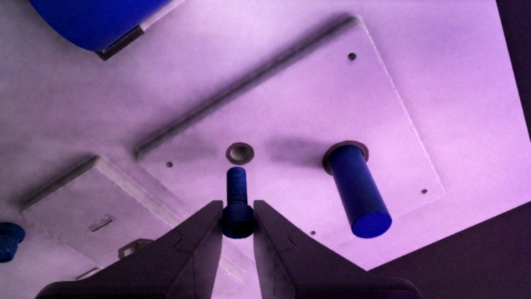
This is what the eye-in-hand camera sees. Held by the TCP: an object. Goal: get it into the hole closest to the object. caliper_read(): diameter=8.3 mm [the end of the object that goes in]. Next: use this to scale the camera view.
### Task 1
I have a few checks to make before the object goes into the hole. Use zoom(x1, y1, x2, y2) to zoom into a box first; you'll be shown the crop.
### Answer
zoom(150, 120, 280, 250)
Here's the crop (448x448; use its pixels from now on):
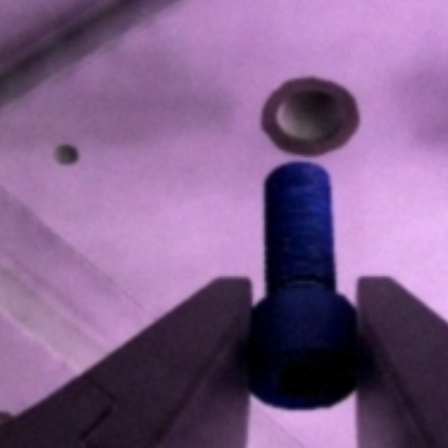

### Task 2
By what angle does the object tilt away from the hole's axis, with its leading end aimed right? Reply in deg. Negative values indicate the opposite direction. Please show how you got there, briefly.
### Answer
Leading end at [297, 182]
20 mm back along its center line: [302, 319]
If it were straight, that would be at [304, 303]
The difference has a component of 3.7 px left
At about 9.04 px/mm, that's 3.7 / 9.04 = 0.4 mm
Its back end leans asin(0.4 / 20) = 1° that way, so its leading end points right
Final answer: 1

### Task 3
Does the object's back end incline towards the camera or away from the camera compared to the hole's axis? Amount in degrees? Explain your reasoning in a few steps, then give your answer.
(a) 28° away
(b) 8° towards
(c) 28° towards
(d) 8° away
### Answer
If it were straight, the object would be seen about 42° from end-on
It's seen about 50° from end-on
Its back end leans 50 - 42 = 8° away from the camera, so its leading end points towards the camera
Final answer: d

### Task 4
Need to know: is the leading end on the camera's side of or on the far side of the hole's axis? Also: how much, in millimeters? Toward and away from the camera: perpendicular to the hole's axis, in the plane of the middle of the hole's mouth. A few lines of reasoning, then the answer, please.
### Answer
Leading end at [297, 182], hole at [310, 117]
Gap along the axis ≈ 12.7 mm
Pushed straight in, it lands at [293, 117]
Its miss has a component of 1.5 px towards the camera
Scale that way ≈ 6.05 px/mm
Offset = 1.5 / 6.05 = 0.2 mm
Final answer: Camera's side, 0.2 mm
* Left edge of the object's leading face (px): [263, 184]
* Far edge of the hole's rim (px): [312, 144]
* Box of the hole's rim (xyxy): [276, 91, 344, 143]
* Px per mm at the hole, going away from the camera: 6.0
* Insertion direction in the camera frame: [-0.10, -0.62, 0.78]
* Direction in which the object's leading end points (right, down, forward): [-0.08, -0.72, 0.69]
